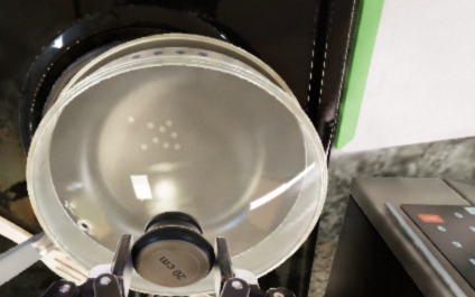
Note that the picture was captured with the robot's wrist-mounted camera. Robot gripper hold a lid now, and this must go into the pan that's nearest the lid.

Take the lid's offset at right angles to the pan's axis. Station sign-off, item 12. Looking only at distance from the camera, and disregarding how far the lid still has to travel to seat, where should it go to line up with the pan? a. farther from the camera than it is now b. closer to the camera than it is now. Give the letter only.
a
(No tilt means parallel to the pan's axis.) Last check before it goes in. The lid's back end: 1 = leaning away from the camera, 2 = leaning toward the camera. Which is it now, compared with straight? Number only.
1
